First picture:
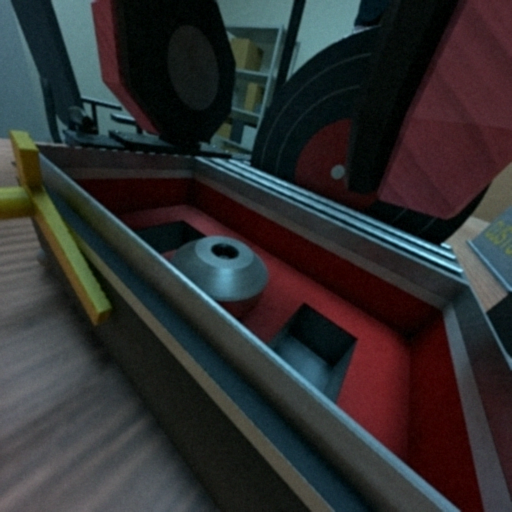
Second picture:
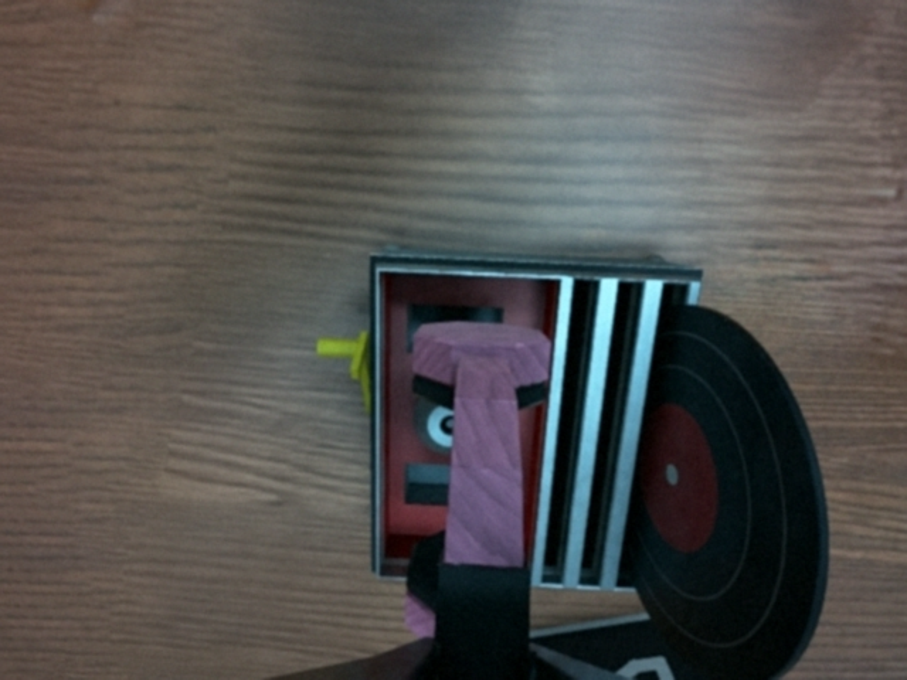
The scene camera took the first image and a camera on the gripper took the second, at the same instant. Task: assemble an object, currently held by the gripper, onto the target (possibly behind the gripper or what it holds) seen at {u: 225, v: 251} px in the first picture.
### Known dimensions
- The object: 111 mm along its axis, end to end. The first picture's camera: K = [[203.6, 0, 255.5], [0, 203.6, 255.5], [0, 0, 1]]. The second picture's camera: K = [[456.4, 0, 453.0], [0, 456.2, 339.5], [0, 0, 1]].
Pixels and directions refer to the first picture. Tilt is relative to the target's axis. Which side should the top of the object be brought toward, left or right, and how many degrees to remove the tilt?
Right, 4°
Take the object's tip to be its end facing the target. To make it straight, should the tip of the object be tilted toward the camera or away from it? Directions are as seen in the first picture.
The tip should be tilted 2° away from the camera.
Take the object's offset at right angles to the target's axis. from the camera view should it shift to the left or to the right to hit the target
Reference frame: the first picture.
to the left
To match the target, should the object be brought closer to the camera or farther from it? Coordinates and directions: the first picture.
Closer
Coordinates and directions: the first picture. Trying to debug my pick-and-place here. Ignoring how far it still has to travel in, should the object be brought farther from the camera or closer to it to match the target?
Closer
